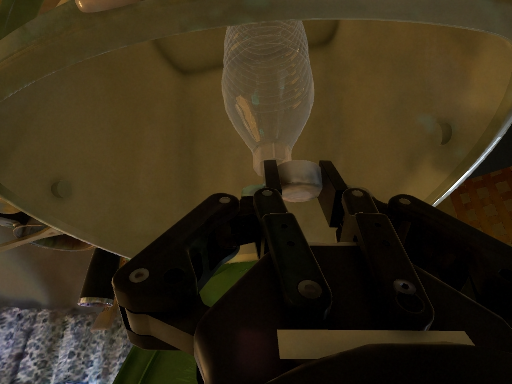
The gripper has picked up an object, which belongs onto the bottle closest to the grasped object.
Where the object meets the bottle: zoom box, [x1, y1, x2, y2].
[200, 80, 360, 240]
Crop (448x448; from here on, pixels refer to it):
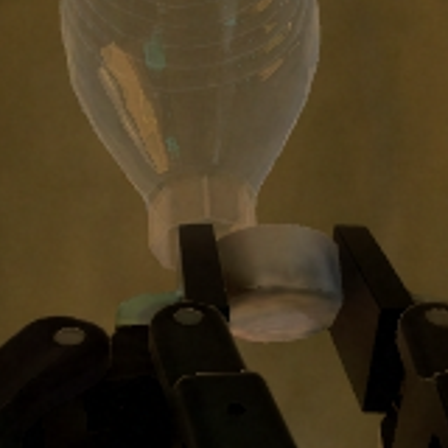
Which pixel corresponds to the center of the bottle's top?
[203, 247]
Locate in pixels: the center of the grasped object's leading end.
[270, 255]
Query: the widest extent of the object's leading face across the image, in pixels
136 px
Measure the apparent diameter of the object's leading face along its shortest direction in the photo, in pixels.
65 px
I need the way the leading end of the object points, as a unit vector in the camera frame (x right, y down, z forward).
[0.00, -0.91, 0.42]
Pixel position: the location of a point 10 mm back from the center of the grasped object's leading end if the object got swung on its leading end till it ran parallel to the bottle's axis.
[274, 297]
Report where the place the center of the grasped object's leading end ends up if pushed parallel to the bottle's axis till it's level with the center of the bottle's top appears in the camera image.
[268, 241]
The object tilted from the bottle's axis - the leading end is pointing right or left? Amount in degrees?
right, 1 deg
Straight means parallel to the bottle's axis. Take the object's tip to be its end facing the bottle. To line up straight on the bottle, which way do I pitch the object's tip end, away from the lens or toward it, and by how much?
Away from the lens, 4°
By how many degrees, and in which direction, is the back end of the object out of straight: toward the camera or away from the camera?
4°, away from the camera
